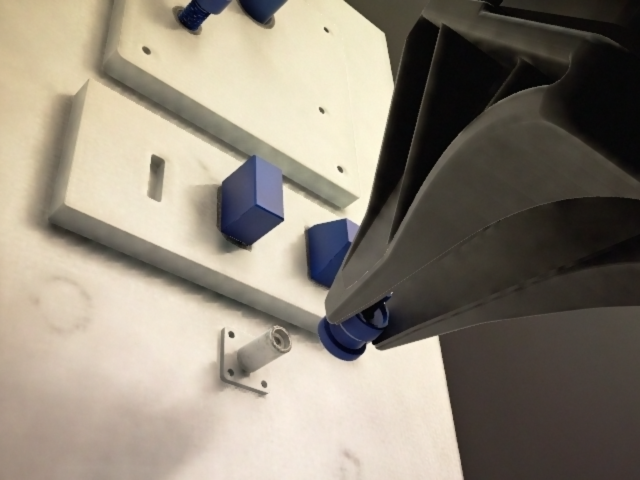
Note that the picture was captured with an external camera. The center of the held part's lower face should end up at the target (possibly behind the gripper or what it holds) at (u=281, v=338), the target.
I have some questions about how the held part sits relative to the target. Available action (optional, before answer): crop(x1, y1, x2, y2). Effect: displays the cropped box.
crop(250, 250, 430, 430)
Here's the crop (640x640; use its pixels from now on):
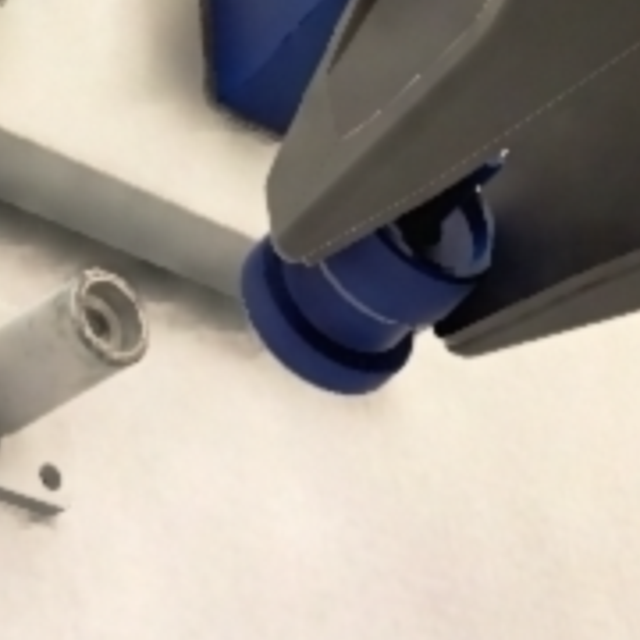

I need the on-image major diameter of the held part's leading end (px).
189 px

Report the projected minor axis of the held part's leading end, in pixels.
118 px

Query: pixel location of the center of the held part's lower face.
(316, 318)

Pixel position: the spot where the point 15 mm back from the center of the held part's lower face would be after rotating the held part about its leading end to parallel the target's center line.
(459, 236)

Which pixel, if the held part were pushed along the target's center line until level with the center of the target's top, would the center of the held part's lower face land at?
(169, 402)

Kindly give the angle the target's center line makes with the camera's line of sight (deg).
49°

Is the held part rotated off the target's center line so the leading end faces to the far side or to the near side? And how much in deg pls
far side, 3°

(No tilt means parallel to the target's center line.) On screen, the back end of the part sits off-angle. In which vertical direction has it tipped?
Up

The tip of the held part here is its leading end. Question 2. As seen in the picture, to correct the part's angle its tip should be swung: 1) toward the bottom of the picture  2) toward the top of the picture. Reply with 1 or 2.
2

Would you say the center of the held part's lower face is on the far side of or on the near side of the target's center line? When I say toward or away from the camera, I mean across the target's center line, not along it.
far side

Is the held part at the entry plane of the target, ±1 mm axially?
no

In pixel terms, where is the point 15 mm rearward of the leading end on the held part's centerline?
(429, 204)

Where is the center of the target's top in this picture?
(113, 315)
